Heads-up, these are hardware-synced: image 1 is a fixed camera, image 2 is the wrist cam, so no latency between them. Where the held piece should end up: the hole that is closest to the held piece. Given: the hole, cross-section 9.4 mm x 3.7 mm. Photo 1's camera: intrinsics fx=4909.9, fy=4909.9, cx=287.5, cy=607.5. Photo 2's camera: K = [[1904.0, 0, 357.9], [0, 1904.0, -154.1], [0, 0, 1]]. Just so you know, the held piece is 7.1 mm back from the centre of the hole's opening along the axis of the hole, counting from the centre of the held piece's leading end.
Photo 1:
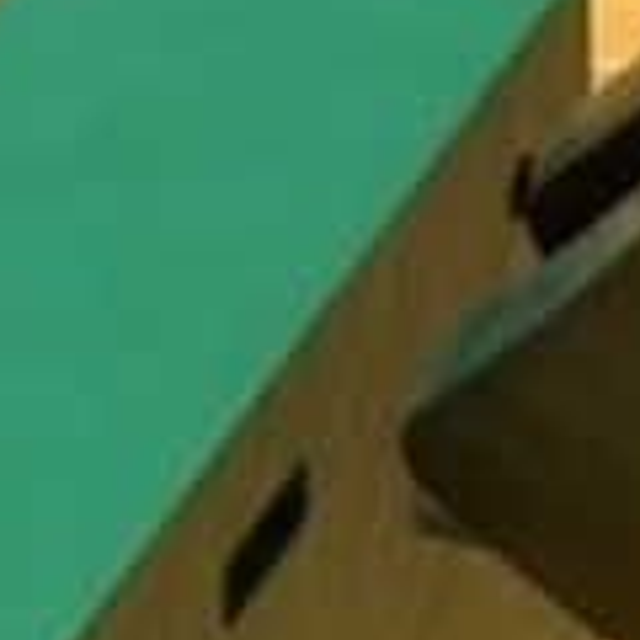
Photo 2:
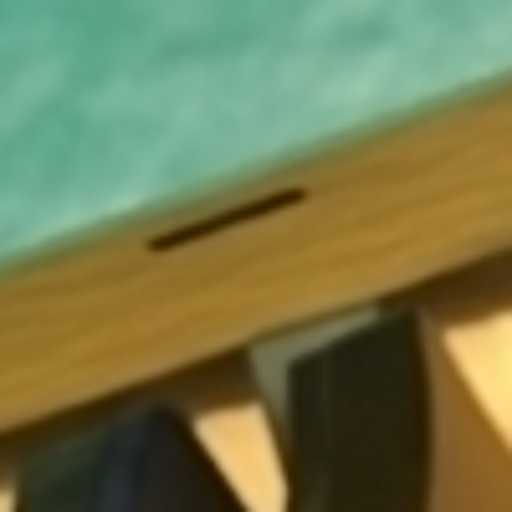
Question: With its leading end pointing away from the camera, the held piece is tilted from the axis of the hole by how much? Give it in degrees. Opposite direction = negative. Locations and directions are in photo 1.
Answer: 1.3
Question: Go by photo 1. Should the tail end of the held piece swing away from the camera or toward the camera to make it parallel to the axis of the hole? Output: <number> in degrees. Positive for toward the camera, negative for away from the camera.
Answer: -1.3
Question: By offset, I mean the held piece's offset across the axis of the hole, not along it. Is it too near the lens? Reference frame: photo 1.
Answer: No
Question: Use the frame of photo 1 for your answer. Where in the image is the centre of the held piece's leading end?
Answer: (443, 473)
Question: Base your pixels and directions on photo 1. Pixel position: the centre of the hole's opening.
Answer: (266, 542)
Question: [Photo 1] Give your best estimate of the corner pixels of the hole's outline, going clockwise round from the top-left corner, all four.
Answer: (306, 449), (311, 515), (224, 637), (219, 570)
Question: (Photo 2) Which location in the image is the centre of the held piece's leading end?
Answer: (313, 316)
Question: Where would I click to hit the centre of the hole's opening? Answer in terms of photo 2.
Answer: (226, 220)
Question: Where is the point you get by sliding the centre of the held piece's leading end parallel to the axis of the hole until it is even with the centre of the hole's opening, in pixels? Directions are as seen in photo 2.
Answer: (274, 190)
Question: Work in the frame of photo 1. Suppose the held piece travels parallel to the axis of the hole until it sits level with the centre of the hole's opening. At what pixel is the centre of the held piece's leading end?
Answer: (296, 441)
